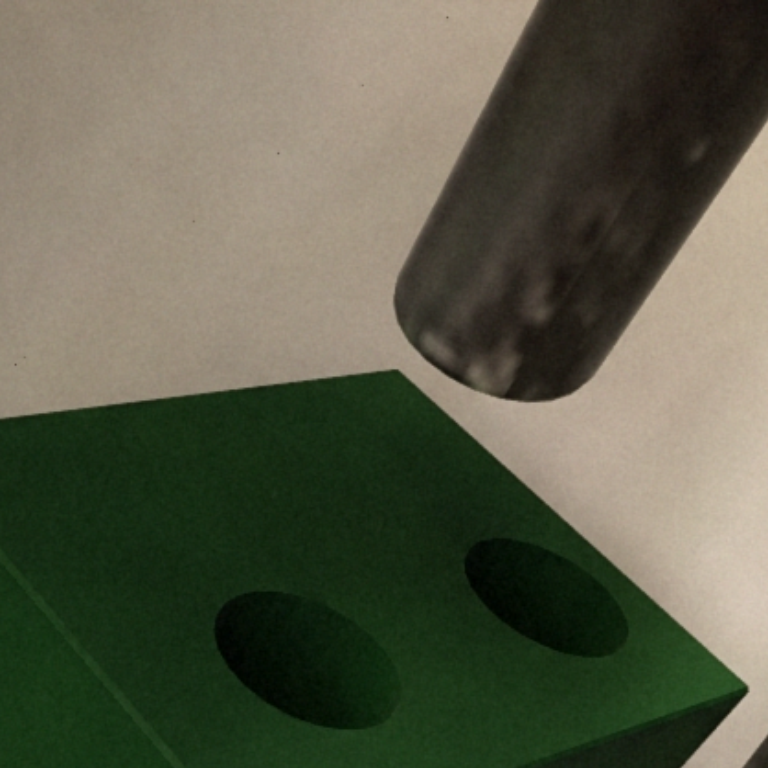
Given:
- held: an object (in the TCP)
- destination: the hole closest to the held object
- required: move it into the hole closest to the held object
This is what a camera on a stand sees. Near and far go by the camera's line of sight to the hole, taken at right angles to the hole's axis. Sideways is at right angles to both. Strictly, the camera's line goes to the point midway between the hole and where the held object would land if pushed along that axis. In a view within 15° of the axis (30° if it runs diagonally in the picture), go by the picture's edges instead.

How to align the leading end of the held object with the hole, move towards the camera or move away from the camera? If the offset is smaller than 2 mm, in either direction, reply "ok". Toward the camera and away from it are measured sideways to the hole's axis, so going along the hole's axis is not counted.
ok

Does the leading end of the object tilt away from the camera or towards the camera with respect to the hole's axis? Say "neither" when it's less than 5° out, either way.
away

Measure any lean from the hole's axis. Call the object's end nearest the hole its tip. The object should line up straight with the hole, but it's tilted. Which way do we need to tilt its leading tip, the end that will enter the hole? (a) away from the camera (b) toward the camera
b
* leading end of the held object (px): [491, 331]
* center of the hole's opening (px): [308, 658]
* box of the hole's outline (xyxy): [213, 591, 401, 729]
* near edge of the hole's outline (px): [278, 709]
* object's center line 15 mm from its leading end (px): [597, 151]
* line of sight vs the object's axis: 58°
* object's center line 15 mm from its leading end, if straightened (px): [605, 136]
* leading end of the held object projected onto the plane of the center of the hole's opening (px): [302, 654]
